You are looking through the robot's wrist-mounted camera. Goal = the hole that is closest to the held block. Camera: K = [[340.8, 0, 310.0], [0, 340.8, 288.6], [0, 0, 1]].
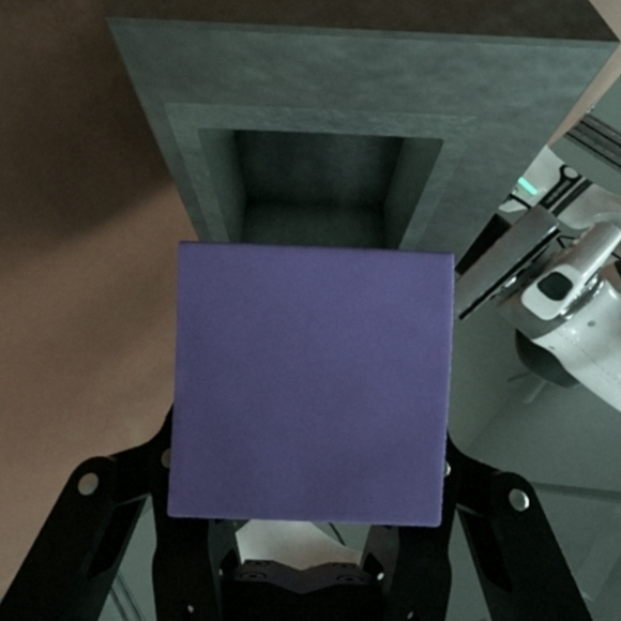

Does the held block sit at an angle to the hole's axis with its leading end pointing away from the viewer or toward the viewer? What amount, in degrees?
28° toward
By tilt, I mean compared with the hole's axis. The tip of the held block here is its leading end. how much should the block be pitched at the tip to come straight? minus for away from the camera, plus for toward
-28°
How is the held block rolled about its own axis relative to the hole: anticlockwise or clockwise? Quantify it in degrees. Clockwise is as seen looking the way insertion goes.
0°
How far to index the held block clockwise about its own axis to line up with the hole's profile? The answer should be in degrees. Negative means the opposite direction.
0
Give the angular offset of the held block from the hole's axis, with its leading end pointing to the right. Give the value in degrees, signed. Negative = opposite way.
1
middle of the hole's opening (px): [316, 217]
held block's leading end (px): [314, 259]
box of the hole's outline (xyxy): [195, 126, 446, 271]
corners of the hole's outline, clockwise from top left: [195, 126], [446, 138], [388, 271], [236, 265]
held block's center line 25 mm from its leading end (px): [310, 341]
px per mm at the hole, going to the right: 3.0
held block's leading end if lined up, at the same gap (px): [314, 260]
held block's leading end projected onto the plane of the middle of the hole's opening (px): [315, 216]
